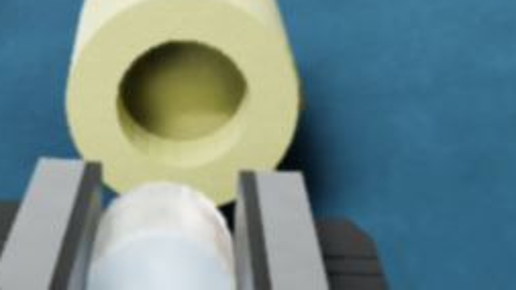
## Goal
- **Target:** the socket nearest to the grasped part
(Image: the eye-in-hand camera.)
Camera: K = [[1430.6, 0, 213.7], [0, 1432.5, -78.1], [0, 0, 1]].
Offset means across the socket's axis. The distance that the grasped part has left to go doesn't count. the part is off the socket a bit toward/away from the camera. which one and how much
away, 1.4 mm

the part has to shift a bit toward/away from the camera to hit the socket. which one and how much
toward, 1.4 mm

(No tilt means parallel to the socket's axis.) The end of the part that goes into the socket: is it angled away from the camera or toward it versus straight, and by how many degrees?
Away from the camera, 7°

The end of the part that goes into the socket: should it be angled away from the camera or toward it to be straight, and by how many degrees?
Toward the camera, 7°
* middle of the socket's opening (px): (183, 104)
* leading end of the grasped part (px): (161, 249)
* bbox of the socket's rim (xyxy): [115, 39, 250, 167]
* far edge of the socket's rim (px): (184, 167)
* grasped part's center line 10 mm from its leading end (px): (160, 281)
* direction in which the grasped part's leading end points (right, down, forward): [-0.02, -0.11, 0.99]
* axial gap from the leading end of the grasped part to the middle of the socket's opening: 42.2 mm
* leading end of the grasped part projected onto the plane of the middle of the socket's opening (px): (161, 114)
